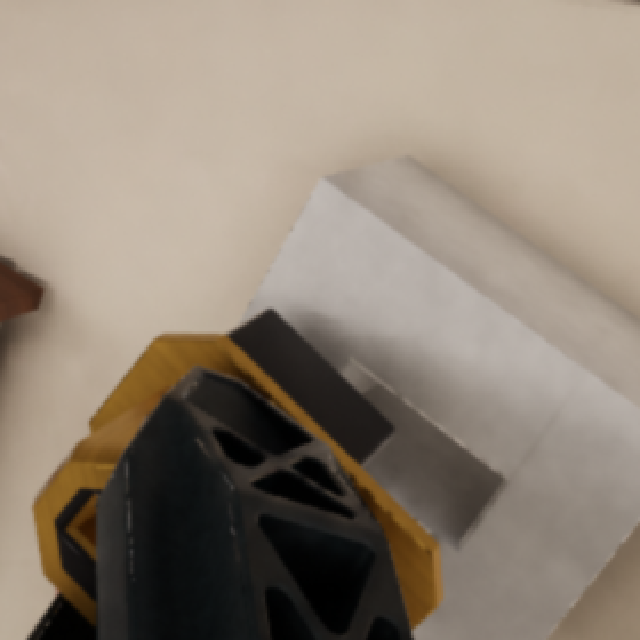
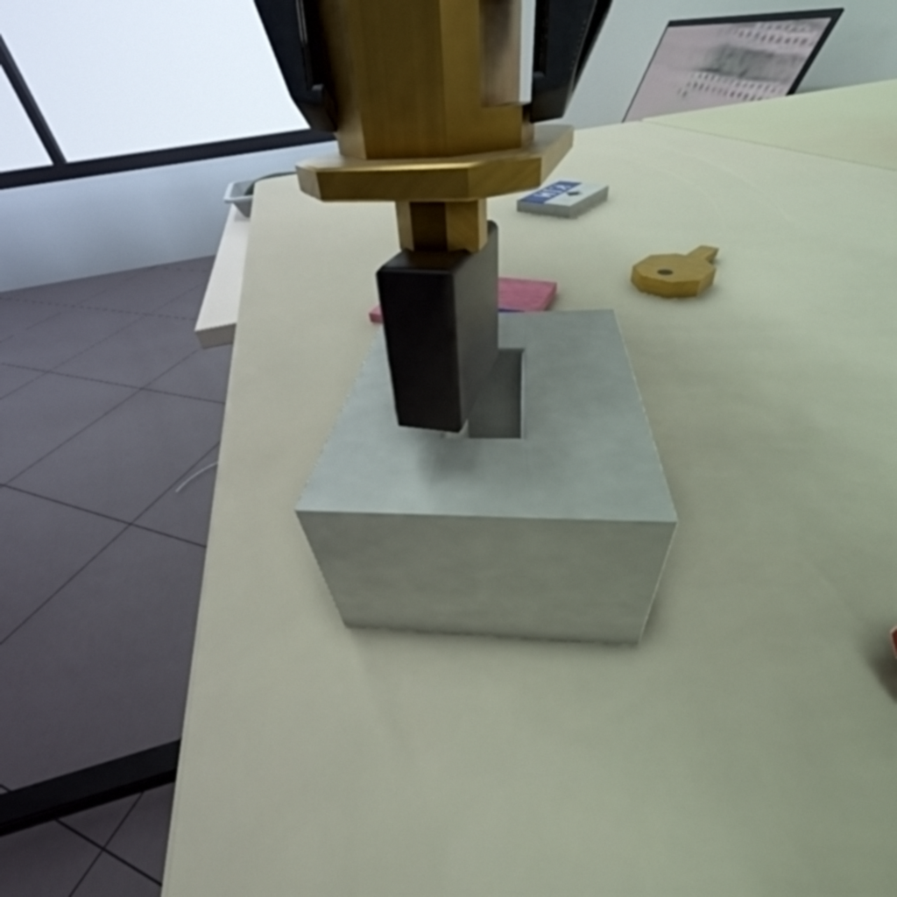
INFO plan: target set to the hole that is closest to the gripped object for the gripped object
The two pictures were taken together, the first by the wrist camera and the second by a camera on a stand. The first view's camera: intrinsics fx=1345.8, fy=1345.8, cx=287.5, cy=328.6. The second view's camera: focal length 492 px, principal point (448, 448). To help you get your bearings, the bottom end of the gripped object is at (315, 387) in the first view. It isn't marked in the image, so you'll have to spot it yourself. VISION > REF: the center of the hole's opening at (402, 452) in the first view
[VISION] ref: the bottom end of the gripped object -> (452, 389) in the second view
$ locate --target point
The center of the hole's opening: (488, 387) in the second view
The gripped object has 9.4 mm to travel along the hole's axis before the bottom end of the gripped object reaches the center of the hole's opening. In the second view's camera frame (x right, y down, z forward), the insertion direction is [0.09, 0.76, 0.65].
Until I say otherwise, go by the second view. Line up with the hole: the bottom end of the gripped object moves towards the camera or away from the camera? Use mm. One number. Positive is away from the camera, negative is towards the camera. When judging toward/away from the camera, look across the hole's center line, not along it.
13.8
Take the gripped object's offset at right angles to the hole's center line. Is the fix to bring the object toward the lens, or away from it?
Away from the lens, 13.8 mm.
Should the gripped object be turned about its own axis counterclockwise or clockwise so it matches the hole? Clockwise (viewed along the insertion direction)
counterclockwise
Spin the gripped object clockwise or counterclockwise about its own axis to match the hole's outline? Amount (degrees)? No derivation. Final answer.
counterclockwise, 10°
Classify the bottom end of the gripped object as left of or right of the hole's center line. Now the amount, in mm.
left, 6.3 mm
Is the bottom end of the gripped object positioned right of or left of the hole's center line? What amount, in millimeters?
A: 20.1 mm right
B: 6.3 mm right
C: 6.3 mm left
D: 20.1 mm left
C
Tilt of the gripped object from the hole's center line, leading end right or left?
left
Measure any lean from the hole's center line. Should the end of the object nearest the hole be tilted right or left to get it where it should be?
right
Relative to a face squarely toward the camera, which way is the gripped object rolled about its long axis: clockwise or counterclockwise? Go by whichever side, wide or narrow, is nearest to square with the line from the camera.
clockwise
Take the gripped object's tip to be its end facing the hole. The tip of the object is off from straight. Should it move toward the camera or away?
away
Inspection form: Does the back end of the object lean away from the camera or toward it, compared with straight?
The back end leans 4° away from the camera.
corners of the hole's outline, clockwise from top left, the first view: (347, 357), (507, 480), (458, 548), (304, 427)
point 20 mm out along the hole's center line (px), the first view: (346, 494)
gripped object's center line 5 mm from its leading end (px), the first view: (301, 398)
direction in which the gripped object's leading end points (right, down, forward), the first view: [0.41, -0.27, 0.87]
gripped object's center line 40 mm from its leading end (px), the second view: (433, 82)
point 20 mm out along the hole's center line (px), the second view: (483, 288)
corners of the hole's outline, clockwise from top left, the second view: (459, 349), (524, 348), (524, 436), (443, 436)
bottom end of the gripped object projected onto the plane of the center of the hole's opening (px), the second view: (457, 434)
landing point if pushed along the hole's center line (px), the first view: (342, 372)
